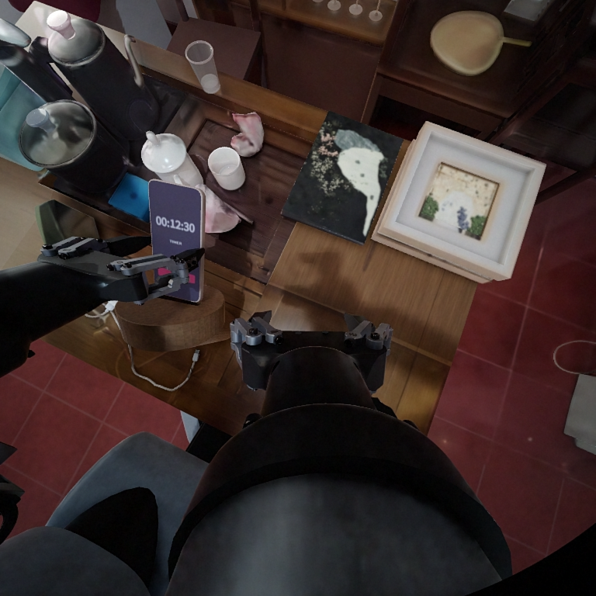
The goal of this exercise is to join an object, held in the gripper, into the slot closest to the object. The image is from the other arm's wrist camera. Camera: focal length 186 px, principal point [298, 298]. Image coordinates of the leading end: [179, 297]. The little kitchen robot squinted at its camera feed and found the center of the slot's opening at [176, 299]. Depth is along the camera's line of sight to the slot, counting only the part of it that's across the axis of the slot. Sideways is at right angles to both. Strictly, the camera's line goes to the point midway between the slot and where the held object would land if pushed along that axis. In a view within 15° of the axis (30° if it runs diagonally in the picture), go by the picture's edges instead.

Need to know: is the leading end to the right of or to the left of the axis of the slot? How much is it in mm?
right, 3.9 mm
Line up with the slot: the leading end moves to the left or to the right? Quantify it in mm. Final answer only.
left, 3.9 mm
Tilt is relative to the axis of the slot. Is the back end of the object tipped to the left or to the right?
right
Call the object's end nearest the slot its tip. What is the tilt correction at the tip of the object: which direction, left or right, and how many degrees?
Right, 4.4°
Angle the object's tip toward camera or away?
away
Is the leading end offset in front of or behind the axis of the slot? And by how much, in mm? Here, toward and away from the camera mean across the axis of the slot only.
Hard to tell from this view: probably between 6.0 mm in front and 9.0 mm behind. I'd look again from closer, or from another side.
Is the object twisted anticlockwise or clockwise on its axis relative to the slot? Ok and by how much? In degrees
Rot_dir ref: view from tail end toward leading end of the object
clockwise, 1.4 degrees
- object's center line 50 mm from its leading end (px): [178, 267]
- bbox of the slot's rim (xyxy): [149, 293, 202, 306]
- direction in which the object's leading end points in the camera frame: [-0.20, 0.92, 0.34]
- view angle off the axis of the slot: 63.2 degrees
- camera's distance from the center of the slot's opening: 35.4 cm
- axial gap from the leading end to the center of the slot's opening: 3.8 mm
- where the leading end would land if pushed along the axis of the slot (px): [179, 300]
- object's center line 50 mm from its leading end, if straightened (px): [175, 267]
